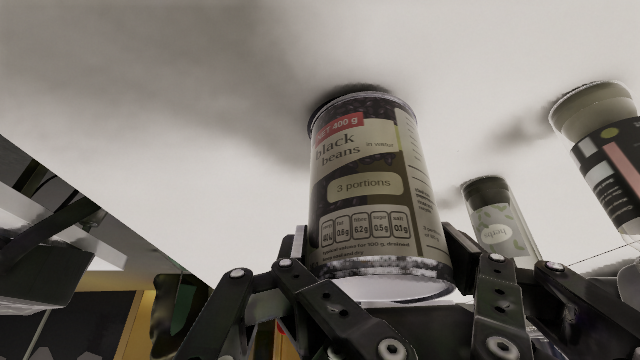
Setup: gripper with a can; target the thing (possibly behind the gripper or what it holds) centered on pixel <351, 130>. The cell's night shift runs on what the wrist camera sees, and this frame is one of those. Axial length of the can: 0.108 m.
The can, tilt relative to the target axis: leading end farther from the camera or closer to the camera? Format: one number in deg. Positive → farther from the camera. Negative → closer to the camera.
1

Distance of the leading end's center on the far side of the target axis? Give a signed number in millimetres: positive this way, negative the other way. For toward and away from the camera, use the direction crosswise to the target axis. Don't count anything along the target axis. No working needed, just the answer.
-5.3
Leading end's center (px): [362, 133]
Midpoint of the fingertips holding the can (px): [368, 234]
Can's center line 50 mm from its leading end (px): [368, 193]
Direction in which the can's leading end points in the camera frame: [0.01, -0.83, 0.55]
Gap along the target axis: 9.3 mm
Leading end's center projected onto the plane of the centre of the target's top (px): [361, 124]
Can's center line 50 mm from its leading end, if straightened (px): [369, 194]
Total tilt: 1 degree
